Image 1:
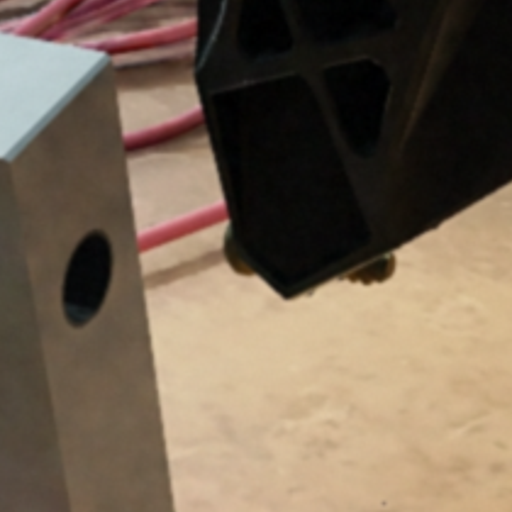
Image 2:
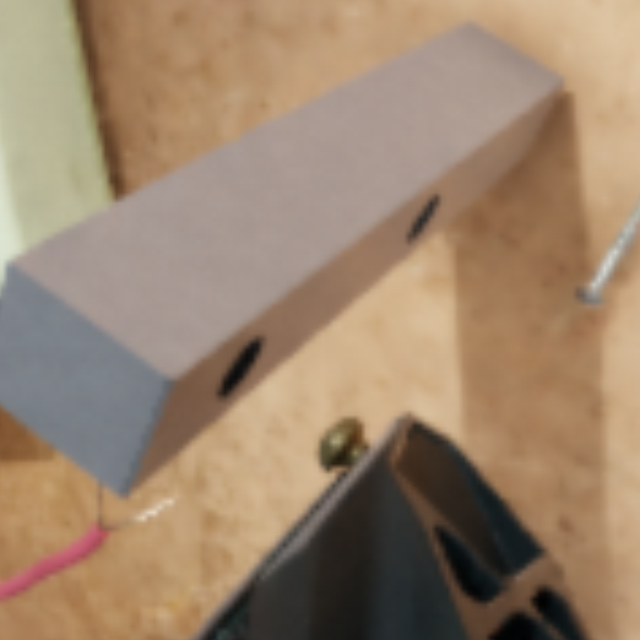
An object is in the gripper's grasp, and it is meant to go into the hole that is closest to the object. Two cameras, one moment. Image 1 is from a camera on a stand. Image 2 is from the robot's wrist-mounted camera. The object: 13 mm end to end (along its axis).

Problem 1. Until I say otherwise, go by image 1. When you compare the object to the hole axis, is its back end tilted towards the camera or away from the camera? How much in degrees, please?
Towards, 2 degrees
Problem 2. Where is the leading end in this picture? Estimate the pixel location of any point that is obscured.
(231, 236)
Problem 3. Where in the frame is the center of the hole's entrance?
(87, 278)
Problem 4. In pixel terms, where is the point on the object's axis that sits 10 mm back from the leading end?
(349, 259)
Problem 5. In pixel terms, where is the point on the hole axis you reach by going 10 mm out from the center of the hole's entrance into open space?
(197, 306)
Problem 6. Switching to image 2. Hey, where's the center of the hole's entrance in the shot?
(240, 368)
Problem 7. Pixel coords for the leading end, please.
(327, 433)
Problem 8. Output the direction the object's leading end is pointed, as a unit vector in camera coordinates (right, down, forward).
[-0.80, -0.56, 0.20]
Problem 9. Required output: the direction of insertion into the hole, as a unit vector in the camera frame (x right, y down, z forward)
[-0.82, -0.54, 0.17]
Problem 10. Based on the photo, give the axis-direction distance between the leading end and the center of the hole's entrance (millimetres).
11.7 mm
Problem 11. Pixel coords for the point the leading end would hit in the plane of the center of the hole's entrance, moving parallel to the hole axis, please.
(226, 363)
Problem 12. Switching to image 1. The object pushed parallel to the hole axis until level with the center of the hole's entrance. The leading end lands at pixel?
(101, 206)
